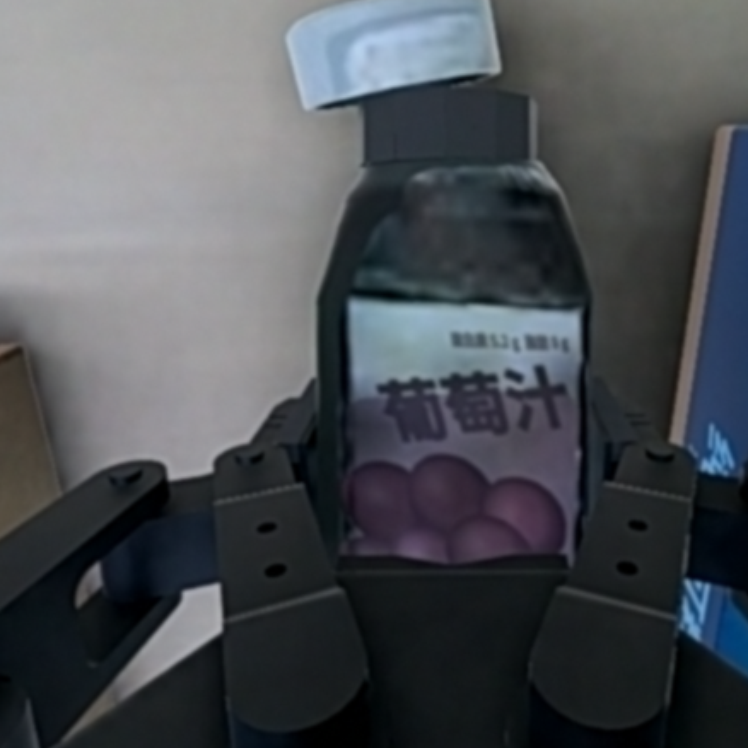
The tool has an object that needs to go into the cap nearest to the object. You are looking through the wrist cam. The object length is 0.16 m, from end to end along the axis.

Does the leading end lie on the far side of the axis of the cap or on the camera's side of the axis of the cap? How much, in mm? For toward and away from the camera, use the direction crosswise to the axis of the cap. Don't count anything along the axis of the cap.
Unclear from this view: somewhere between 24.0 mm to the camera's side and 3.0 mm to the camera's side. I'd look again from closer, or from another side.
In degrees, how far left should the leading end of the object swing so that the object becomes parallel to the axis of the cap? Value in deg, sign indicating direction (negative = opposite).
10.4
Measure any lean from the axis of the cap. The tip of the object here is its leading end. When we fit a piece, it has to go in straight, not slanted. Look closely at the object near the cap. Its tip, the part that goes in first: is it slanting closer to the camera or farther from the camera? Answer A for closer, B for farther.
B
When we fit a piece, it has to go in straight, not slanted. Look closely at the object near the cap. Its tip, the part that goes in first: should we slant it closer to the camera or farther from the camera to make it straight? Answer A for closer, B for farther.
A
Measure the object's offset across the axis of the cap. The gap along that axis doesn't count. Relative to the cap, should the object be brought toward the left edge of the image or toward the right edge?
It should be brought toward the left edge.
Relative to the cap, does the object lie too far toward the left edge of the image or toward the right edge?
It lies too far toward the right edge.
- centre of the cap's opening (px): (403, 91)
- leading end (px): (447, 104)
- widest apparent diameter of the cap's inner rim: 179 px
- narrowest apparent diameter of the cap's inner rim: 12 px
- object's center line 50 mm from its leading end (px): (449, 339)
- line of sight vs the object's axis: 80.0 deg
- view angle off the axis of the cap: 86.5 deg
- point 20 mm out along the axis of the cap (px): (421, 183)
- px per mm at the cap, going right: 4.6
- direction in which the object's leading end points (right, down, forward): [-0.01, -0.99, -0.12]
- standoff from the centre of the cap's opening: 4.5 mm
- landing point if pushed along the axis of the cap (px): (443, 81)
